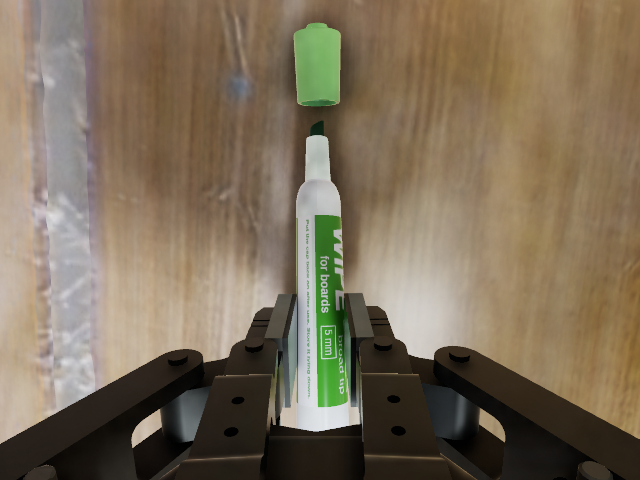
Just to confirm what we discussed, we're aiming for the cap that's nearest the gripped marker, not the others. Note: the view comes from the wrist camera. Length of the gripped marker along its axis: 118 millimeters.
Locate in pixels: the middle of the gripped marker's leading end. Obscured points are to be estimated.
(319, 120)

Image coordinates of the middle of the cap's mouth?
(318, 103)

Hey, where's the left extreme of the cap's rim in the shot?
(300, 103)

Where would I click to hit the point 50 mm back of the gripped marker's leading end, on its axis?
(321, 256)

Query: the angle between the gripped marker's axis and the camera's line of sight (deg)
69°

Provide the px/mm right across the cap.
2.7

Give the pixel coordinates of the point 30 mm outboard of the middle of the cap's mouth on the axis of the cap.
(320, 184)

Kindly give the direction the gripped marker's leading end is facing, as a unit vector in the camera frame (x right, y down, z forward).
[-0.02, -0.99, 0.10]

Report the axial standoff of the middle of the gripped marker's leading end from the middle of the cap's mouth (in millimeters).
7 mm

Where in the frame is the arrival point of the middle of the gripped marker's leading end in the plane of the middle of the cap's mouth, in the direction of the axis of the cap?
(318, 102)

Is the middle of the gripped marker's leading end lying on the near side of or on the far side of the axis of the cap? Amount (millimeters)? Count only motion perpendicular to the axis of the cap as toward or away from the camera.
Can't tell exactly from this view: somewhere between 10 mm to the near side and 0 mm. I'd look again from closer, or from another side.

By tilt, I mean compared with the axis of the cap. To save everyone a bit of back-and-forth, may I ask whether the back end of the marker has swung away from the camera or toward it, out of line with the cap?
Toward

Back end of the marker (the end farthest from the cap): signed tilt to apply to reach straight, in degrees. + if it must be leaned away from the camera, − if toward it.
14°
